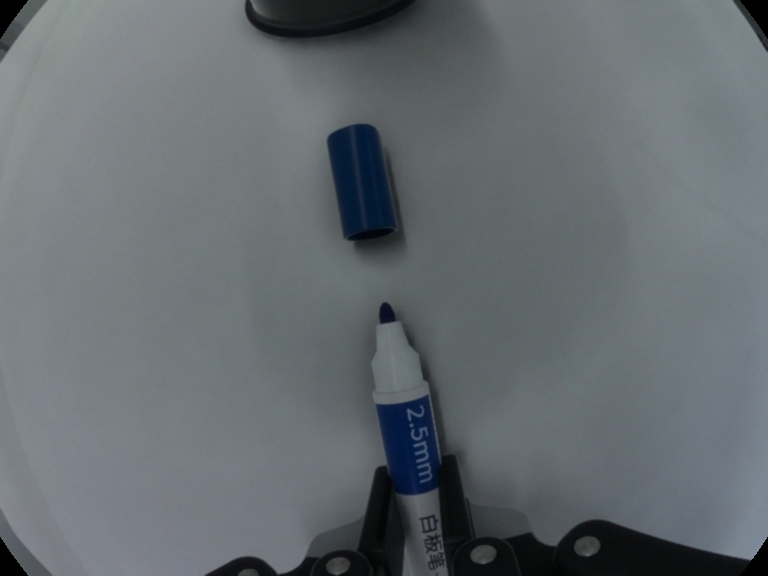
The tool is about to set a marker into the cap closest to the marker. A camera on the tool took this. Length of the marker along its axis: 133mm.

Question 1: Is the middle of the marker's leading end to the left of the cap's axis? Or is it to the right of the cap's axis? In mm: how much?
Right, 0.3 mm
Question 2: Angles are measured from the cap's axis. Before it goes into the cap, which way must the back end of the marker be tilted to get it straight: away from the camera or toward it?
The back end must be tilted 7° away from the camera.
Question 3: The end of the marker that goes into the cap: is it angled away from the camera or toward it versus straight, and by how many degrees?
Away from the camera, 7°
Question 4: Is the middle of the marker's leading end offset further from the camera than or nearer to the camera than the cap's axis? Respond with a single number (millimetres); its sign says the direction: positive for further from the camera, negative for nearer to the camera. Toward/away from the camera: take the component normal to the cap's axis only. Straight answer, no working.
-1.9
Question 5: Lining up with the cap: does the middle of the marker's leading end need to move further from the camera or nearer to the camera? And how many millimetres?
Further, 1.9 mm
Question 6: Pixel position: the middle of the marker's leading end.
(384,302)
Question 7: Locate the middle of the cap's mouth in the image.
(371,234)
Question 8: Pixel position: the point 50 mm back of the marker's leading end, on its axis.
(415,469)
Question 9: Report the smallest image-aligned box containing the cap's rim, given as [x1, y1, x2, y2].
[347, 228, 394, 240]
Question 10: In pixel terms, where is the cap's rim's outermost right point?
(394,230)
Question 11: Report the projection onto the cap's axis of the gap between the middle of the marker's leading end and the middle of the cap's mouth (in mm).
19.8 mm
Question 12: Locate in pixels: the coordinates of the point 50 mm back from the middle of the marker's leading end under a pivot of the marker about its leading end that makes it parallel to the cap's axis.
(413,460)
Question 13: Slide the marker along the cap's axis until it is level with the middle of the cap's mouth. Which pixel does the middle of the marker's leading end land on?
(371,233)
